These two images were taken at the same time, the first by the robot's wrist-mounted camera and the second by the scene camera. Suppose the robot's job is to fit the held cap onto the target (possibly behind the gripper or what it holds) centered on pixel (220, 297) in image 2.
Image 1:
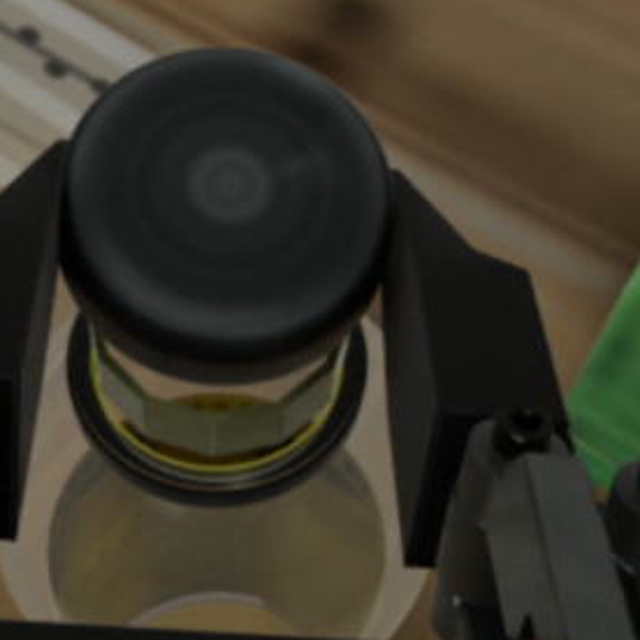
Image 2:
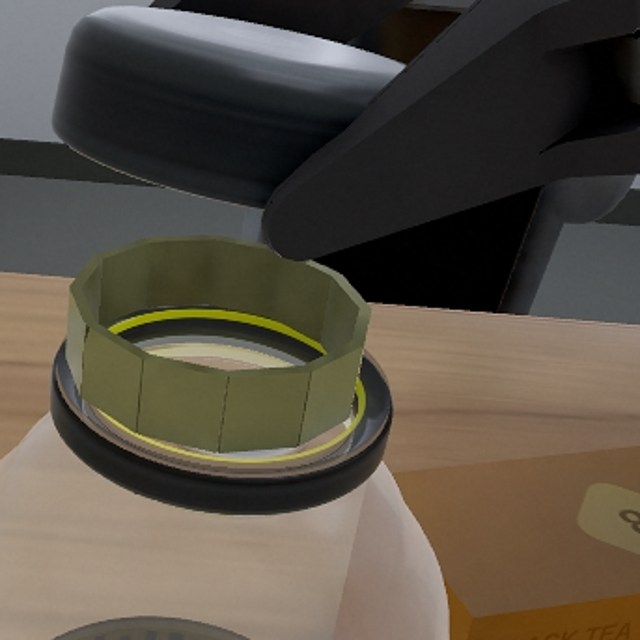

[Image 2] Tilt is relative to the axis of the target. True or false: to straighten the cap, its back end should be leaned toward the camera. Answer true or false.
true
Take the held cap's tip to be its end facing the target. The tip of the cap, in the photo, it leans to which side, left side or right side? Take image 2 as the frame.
left
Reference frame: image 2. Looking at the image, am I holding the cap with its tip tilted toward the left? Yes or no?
Yes
